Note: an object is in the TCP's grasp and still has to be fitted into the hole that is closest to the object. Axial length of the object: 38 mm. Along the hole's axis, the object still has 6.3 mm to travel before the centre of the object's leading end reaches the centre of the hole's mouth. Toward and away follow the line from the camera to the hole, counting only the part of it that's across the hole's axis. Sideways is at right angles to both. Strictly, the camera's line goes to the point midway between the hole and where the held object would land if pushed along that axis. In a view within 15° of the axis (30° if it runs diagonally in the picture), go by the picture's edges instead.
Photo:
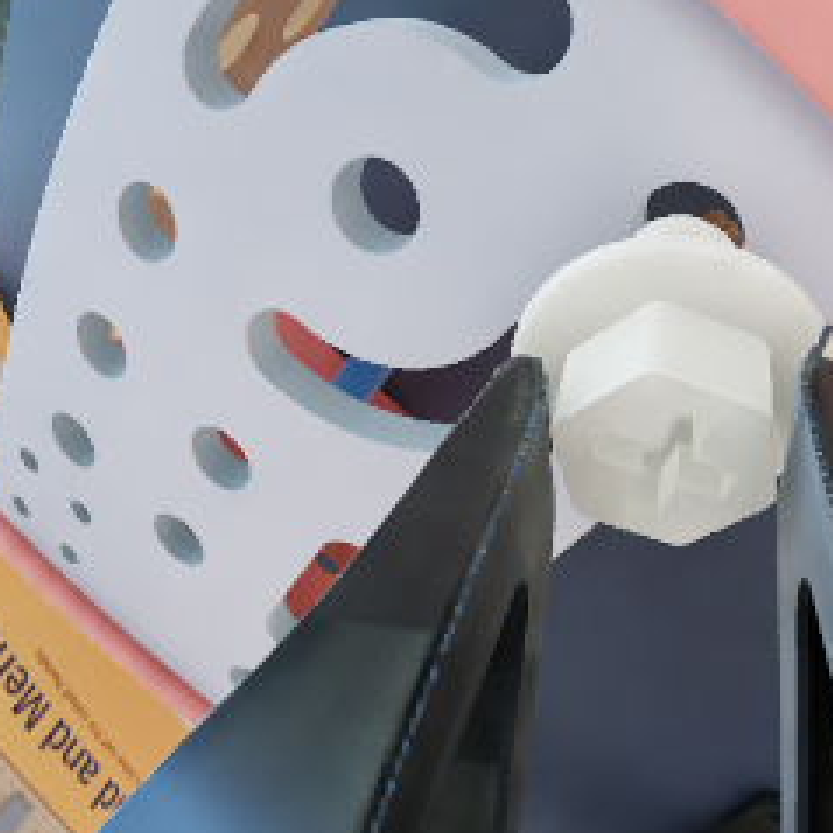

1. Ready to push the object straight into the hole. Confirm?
Not yet. Swing the object's rear end 12° left and 5° towards the camera, pivoting on its leading end. Then push it straight in.
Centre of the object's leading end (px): (679, 255)
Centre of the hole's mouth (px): (687, 237)
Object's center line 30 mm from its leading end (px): (666, 409)
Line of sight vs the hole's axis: 21°
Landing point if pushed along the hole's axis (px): (688, 240)
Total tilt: 13°
